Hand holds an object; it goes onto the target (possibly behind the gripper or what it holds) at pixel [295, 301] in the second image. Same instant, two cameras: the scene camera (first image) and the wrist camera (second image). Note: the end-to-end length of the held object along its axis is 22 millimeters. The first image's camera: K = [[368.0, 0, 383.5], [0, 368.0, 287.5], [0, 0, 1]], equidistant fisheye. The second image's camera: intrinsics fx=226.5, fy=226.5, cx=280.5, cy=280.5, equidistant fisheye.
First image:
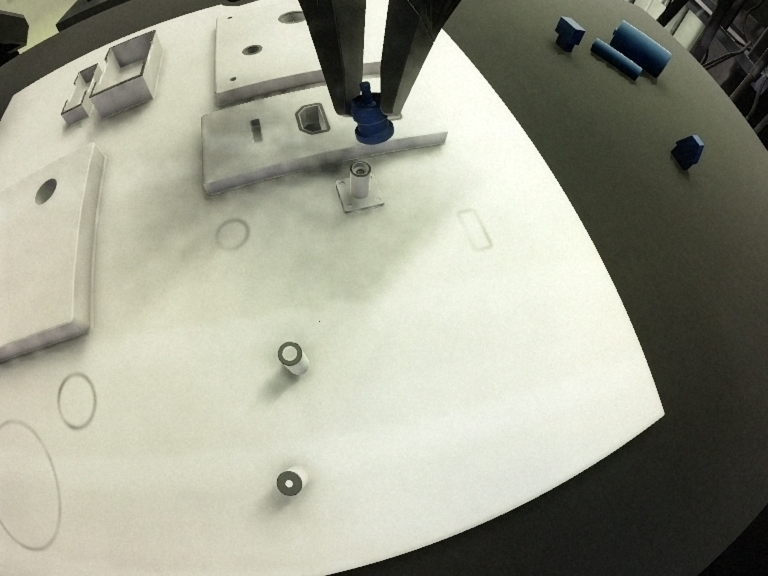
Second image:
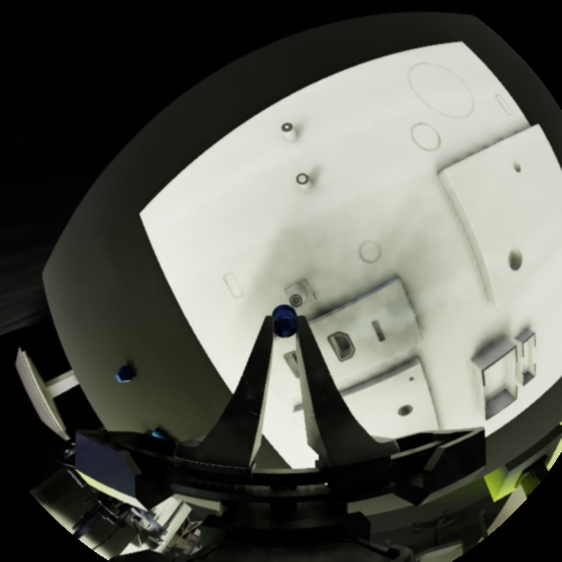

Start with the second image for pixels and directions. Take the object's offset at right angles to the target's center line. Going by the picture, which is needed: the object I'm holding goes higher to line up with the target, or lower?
higher
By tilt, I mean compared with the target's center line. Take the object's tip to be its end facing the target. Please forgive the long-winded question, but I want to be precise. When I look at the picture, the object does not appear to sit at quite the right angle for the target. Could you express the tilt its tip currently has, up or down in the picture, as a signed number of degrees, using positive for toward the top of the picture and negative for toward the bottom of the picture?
+7°
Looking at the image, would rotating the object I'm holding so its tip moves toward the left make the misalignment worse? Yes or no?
Yes
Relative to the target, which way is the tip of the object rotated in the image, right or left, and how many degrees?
Left, 15 degrees
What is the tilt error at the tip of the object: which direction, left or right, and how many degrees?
Left, 15°
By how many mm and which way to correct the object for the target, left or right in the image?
3.9 mm right
